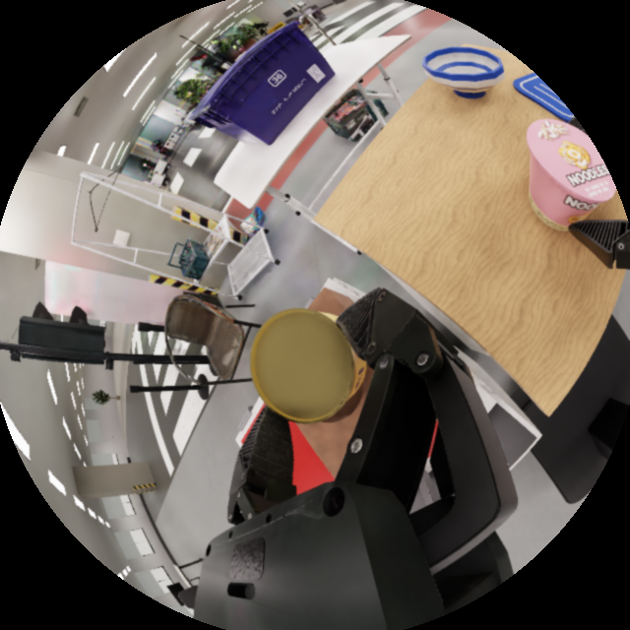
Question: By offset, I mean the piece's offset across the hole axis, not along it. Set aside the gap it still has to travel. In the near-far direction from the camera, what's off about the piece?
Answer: It's too near the camera.
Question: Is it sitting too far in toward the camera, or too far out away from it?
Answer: Too far in toward the camera
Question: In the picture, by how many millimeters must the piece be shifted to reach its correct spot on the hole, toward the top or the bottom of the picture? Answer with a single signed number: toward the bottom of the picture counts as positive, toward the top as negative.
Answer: +15.7 mm
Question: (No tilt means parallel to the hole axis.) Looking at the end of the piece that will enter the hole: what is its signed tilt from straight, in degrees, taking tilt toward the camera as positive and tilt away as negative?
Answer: -11°
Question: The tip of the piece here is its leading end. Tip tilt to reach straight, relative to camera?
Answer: 11° toward the camera.
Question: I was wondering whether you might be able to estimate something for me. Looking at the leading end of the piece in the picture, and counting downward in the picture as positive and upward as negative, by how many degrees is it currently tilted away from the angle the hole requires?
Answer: -6°
